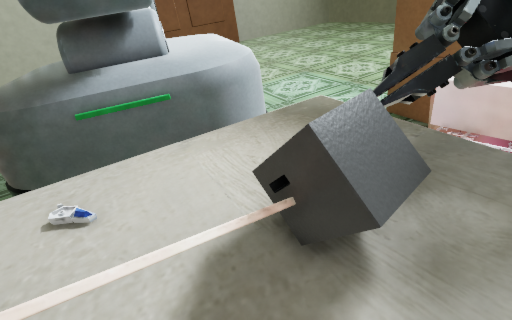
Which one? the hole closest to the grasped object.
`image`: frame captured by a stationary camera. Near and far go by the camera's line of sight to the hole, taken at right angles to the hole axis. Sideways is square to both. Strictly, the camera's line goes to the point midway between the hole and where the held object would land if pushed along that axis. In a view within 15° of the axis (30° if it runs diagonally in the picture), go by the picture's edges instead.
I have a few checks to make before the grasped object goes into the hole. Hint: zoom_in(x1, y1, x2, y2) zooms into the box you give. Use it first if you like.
zoom_in(210, 120, 390, 300)
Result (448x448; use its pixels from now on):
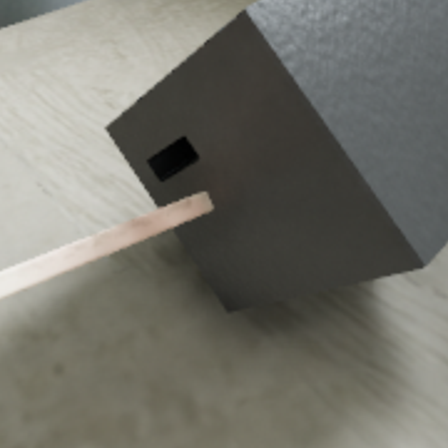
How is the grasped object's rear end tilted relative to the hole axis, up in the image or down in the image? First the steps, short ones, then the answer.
Leading end at (200, 204)
30 mm back along its center line: (70, 257)
If it were straight, that would be at (80, 296)
The difference has a component of 37.2 px up in the image
At about 6.2 px/mm, that's 37.2 / 6.2 = 6.0 mm
Its rear end leans asin(6.0 / 30) = 12° that way, so its leading end points down in the image
Answer: up
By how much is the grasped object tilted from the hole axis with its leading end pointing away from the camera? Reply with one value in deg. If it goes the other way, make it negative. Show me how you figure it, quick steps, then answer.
If it were straight, the grasped object would be seen about 56° from end-on
It's seen about 49° from end-on
Its rear end leans 56 - 49 = 7° toward the camera, so its leading end points away from the camera
Answer: 7
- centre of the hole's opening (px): (172, 159)
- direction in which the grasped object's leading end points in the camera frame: [0.78, -0.20, 0.60]
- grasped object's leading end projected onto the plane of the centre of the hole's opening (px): (206, 199)
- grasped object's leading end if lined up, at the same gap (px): (166, 164)
